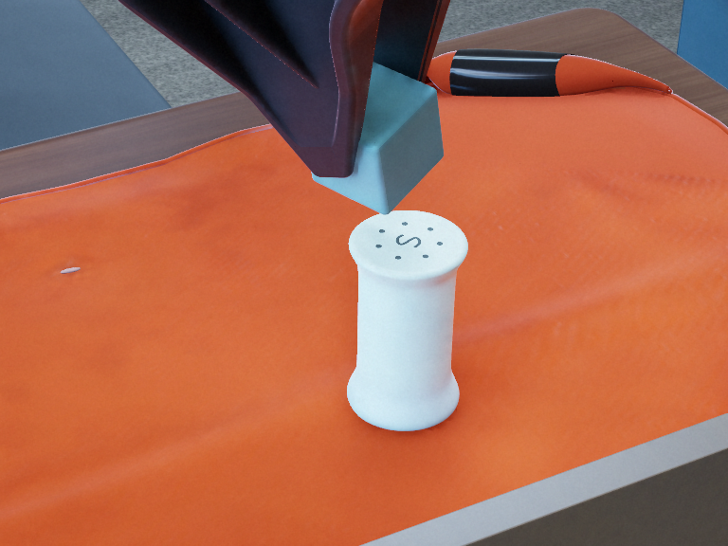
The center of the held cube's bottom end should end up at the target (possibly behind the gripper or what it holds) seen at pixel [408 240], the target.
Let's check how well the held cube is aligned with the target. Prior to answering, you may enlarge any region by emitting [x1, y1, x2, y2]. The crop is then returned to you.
[210, 50, 490, 330]
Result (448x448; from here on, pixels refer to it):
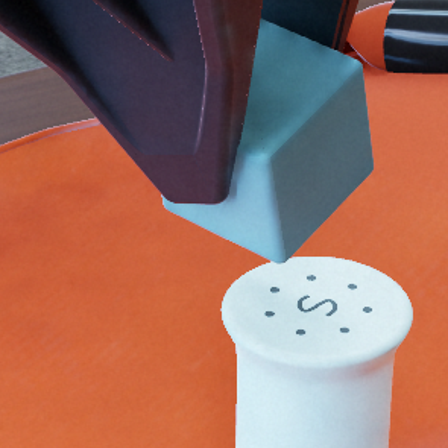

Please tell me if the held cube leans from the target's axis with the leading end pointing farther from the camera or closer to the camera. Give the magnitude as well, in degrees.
farther, 14 degrees

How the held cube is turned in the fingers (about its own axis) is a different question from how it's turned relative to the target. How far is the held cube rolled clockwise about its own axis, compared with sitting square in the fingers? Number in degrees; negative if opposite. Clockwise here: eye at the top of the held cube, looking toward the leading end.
2

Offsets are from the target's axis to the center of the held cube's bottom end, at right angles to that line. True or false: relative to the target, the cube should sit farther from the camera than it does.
False

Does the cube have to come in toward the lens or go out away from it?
in

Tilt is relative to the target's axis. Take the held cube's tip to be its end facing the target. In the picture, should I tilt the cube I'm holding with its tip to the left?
Yes

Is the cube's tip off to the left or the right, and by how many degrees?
The right, 7°
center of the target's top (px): (317, 305)
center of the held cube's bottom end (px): (269, 190)
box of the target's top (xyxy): [221, 253, 412, 360]
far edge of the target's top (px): (318, 252)
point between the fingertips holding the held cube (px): (258, 139)
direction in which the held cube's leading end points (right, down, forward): [0.12, 0.65, 0.75]
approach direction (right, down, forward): [-0.01, 0.82, 0.58]
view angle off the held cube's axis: 45 degrees
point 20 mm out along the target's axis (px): (321, 194)
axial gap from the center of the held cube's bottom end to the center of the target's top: 17.7 mm
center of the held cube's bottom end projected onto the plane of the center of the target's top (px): (267, 288)
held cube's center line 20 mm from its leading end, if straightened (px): (272, 74)
